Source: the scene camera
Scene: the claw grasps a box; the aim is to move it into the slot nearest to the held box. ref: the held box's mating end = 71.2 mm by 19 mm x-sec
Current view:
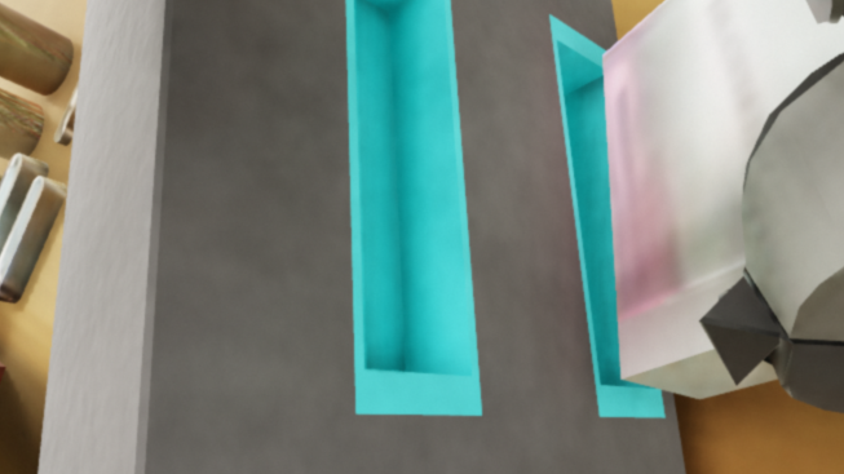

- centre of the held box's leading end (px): (647, 213)
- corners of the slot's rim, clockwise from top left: (556, 39), (609, 71), (656, 388), (600, 385)
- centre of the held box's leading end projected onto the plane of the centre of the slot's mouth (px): (613, 224)
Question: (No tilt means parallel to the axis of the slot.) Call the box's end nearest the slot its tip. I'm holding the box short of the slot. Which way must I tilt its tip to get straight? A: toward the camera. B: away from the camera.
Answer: A
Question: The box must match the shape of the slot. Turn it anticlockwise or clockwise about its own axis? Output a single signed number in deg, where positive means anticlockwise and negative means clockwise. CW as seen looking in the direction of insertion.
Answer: 11
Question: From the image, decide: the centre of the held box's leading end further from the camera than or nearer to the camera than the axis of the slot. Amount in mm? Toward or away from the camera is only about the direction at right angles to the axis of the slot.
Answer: further, 1.0 mm
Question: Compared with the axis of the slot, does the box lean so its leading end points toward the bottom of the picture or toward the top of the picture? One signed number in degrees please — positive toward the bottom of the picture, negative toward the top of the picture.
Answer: 9
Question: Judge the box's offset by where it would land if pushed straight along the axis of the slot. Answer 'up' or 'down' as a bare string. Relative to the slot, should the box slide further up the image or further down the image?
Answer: up
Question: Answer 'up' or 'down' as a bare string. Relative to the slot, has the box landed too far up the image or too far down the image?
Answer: down
